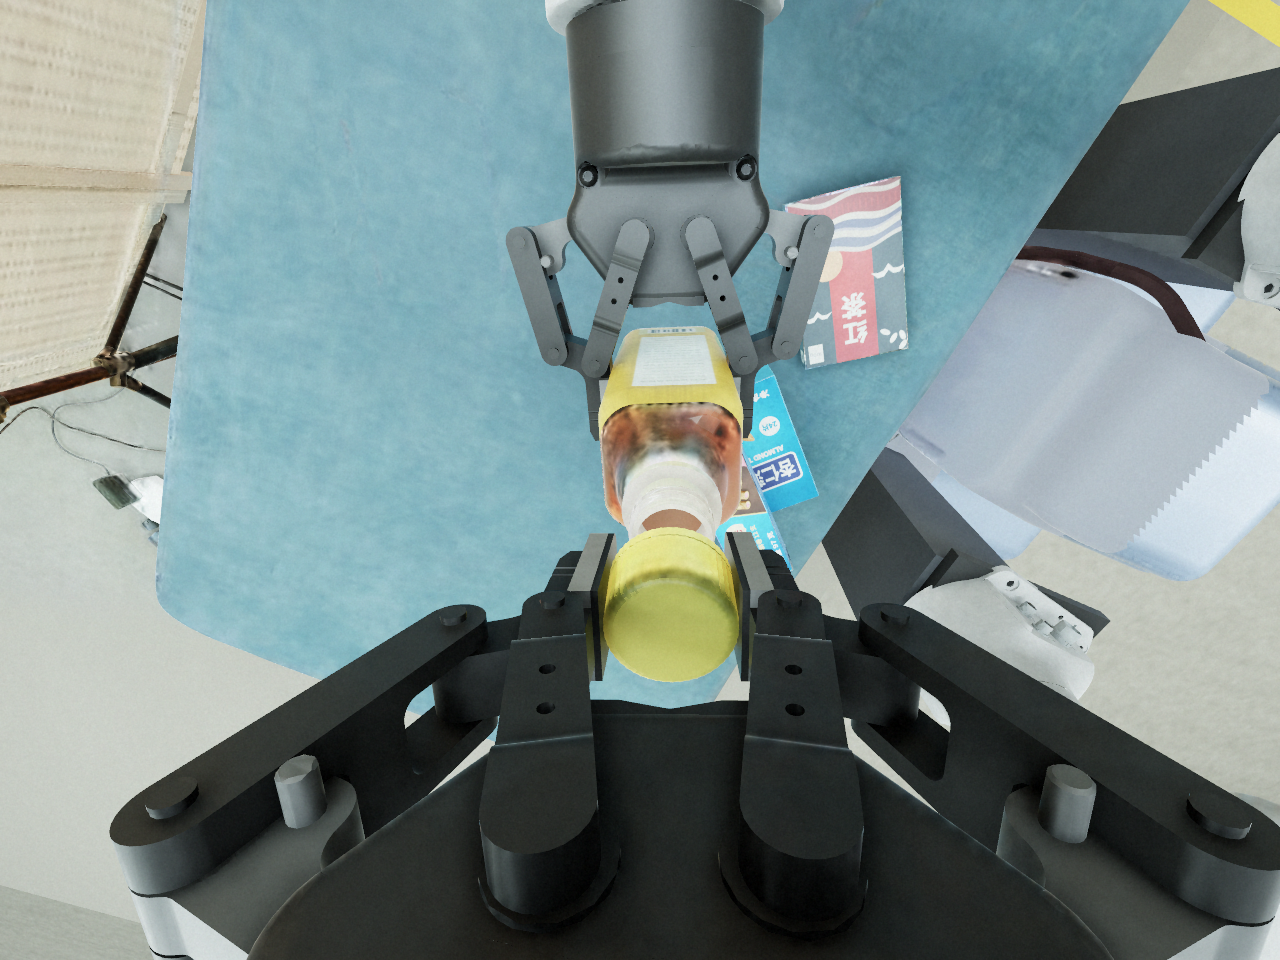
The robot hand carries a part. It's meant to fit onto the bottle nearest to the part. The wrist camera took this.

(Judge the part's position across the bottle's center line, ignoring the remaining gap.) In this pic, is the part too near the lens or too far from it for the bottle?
Too near
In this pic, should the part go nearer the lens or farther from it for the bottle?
Farther
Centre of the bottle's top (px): x=671, y=540
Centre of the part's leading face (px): x=670, y=578
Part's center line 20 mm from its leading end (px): x=670, y=630
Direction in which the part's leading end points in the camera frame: [0.04, -0.42, 0.90]
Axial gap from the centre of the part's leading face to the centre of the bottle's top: 29 mm
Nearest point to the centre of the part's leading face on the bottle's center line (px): x=671, y=597
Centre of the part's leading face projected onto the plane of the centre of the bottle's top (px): x=670, y=523
